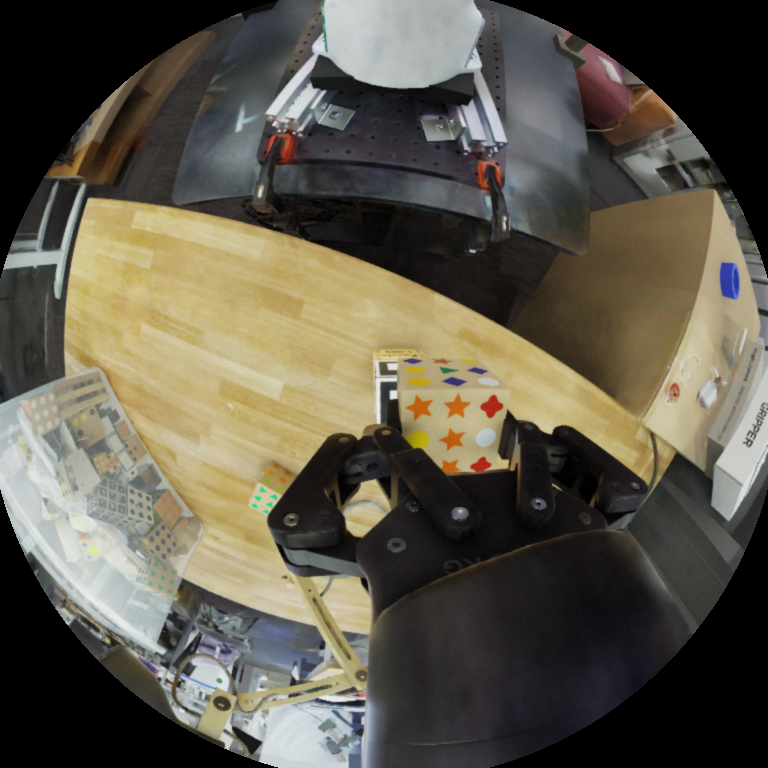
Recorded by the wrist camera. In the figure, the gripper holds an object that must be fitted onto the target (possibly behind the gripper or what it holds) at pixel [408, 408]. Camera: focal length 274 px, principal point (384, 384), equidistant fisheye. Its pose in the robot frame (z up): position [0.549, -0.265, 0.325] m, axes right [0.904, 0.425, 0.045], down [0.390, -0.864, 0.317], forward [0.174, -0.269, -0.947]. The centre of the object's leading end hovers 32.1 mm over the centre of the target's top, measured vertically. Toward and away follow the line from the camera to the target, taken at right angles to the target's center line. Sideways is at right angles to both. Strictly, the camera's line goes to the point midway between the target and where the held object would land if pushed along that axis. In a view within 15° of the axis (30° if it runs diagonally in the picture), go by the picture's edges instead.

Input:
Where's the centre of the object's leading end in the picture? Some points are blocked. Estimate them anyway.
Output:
(436, 396)

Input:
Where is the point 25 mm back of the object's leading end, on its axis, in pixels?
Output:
(442, 412)

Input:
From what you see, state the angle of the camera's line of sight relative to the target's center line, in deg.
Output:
24.8 degrees

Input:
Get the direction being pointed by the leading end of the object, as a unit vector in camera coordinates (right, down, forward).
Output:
[0.02, -0.35, 0.94]

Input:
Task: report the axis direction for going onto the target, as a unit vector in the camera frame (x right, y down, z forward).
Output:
[-0.05, -0.32, 0.95]

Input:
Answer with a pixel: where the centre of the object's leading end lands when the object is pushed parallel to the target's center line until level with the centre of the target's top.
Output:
(427, 382)

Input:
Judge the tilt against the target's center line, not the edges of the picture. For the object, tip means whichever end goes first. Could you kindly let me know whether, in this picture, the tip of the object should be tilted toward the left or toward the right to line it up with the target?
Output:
The tip should be tilted toward the left.

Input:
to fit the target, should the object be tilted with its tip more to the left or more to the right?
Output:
left

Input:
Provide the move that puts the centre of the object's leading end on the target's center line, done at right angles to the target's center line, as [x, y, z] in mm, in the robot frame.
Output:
[-4.2, -26.7, 0.0]

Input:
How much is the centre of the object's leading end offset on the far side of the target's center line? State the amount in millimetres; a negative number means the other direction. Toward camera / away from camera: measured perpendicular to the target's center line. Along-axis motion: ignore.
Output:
-13.8

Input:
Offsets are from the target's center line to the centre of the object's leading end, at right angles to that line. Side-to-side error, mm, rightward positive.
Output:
23.2 mm

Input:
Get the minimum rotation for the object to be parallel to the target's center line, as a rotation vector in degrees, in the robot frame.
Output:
[-3, 3, 0]

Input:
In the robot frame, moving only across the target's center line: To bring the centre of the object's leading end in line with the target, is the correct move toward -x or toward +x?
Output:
-x
